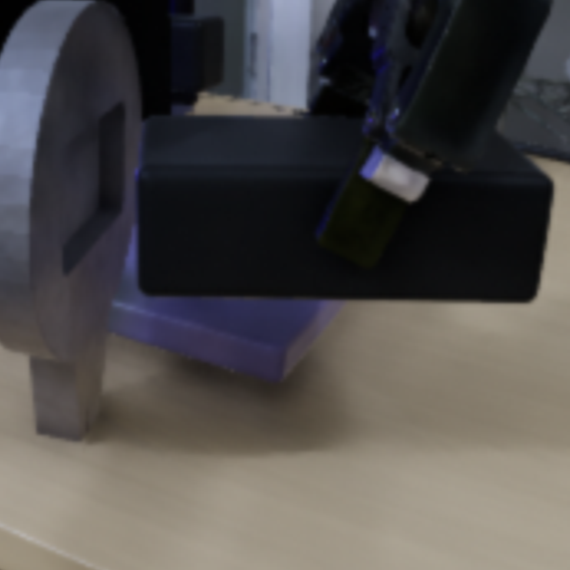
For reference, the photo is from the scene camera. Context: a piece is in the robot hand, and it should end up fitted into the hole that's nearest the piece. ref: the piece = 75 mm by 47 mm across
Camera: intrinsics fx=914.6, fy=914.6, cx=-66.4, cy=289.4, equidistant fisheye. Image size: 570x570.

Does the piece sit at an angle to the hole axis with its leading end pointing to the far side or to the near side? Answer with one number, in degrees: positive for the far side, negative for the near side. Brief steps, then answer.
If it were straight, the piece would be seen about 76° from end-on
It's seen about 88° from end-on
Its back end leans 88 - 76 = 12° to the far side, so its leading end points to the near side
Answer: -12
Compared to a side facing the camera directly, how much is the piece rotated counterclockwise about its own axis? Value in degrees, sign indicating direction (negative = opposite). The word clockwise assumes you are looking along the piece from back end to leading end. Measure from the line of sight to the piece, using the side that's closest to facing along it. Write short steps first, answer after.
Across its leading end, its midline runs from x=138, y=141 to x=140, y=254
Square to the camera, that would run from x=139, y=139 to x=140, y=259
So it's rolled about 19° counterclockwise
Answer: 19
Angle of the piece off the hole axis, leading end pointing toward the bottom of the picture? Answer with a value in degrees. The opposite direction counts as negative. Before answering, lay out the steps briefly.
Leading end at x=140, y=199
50 mm back along its center line: x=275, y=200
If it were straight, that would be at x=274, y=216
The difference has a component of 15.7 px toward the top of the picture
At about 2.79 px/mm, that's 15.7 / 2.79 = 5.6 mm
Its back end leans asin(5.6 / 50) = 6° that way, so its leading end points toward the bottom of the picture
Answer: 6
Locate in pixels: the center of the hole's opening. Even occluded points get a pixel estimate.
x=96, y=182
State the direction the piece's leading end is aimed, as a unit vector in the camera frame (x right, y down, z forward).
[-0.96, -0.02, 0.26]
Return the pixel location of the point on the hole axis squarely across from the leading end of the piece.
x=144, y=188
